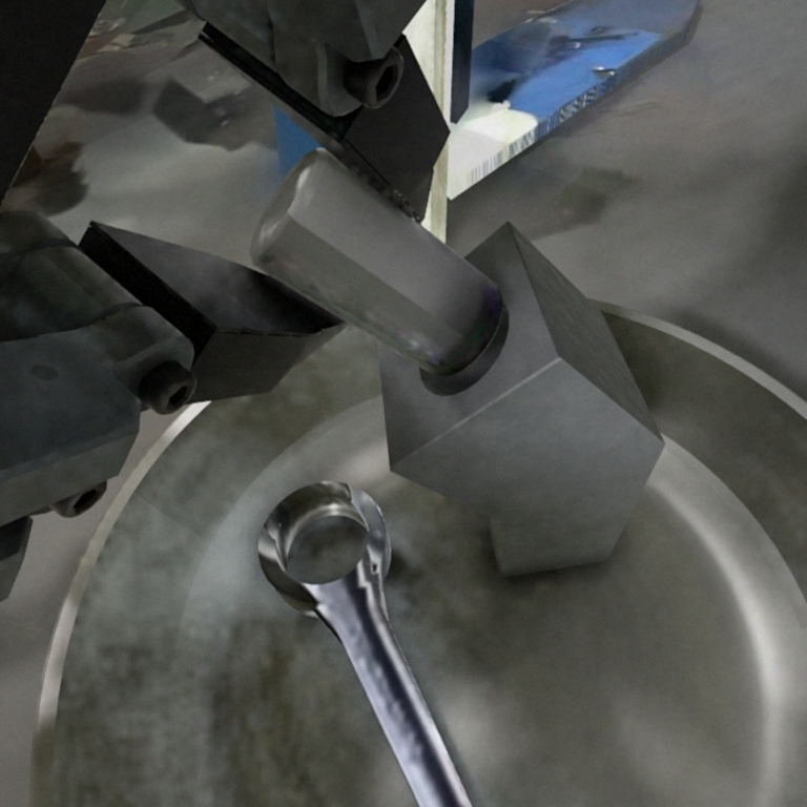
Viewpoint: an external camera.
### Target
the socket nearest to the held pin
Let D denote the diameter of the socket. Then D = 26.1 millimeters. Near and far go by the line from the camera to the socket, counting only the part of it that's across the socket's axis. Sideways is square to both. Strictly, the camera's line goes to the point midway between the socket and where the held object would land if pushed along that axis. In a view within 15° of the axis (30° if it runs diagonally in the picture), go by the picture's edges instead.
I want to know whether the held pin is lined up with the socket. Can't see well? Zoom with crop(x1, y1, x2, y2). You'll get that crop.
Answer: crop(160, 110, 550, 500)
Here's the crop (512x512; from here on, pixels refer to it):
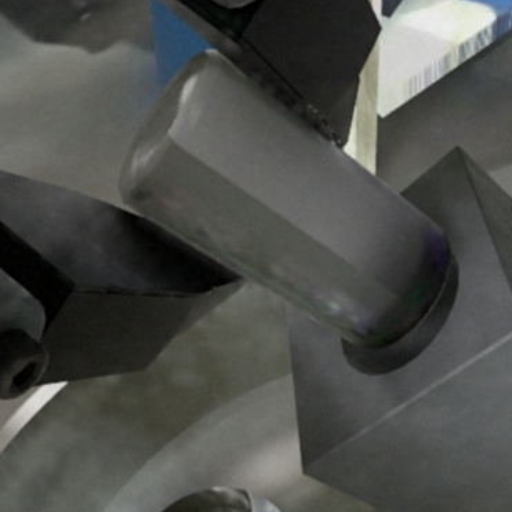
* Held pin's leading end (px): (399, 288)
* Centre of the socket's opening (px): (396, 305)
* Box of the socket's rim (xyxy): [340, 238, 458, 375]
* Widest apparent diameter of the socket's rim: 155 px
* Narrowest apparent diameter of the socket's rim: 93 px
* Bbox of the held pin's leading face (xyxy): [349, 226, 454, 353]
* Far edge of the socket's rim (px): (361, 280)
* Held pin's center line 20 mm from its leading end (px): (310, 226)
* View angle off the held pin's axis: 57°
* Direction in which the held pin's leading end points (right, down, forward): [0.74, 0.41, 0.53]
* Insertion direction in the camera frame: [0.70, 0.40, 0.59]
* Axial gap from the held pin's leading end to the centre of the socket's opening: 2.5 mm
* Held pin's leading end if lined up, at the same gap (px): (386, 298)
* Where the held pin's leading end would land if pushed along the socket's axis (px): (408, 295)
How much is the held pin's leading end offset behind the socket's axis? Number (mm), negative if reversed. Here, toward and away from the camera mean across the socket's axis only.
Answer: -1.2
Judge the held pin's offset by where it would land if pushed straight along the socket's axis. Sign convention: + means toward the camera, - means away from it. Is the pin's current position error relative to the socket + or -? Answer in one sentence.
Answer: The error is +.
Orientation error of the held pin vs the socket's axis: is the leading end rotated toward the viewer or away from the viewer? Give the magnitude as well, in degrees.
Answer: Toward, 4°
